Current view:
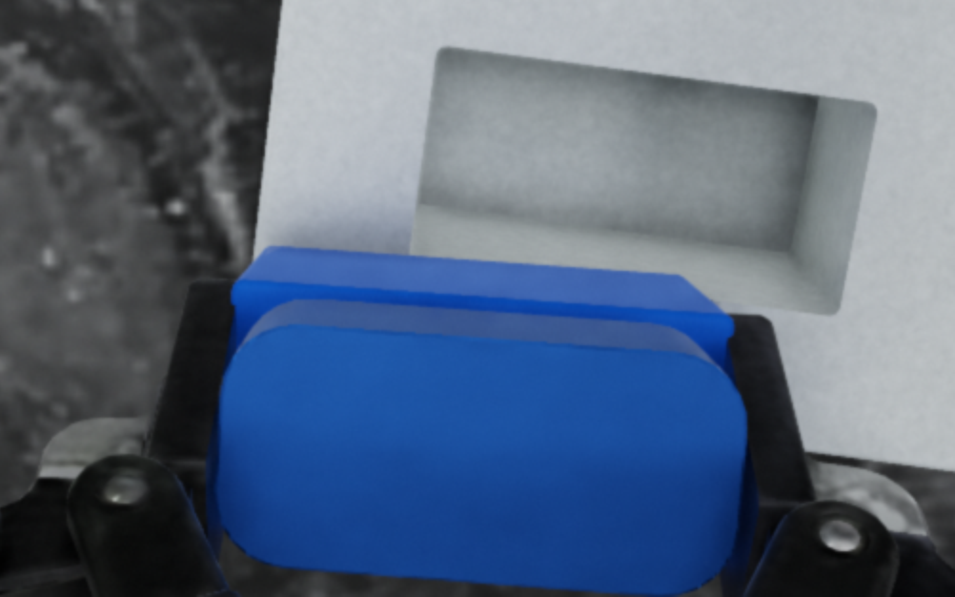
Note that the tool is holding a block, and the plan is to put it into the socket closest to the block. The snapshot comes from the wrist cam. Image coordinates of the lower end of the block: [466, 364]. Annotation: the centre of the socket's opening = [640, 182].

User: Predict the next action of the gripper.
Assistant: Swing the block's back end 2.8° to the left and 8.2° away from the viewer, pivoting on its leading end. Turn it 3.6° clockwise, as seen from its back end. Move the block 30 mm to the right and 21 mm toward the viewer. Then guide it straight in.
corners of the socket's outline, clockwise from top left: [437, 45], [879, 103], [838, 317], [408, 259]
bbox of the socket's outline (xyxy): [408, 45, 879, 317]
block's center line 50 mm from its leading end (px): [477, 444]
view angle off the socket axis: 14.5°
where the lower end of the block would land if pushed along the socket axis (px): [466, 357]
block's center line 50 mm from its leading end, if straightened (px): [469, 505]
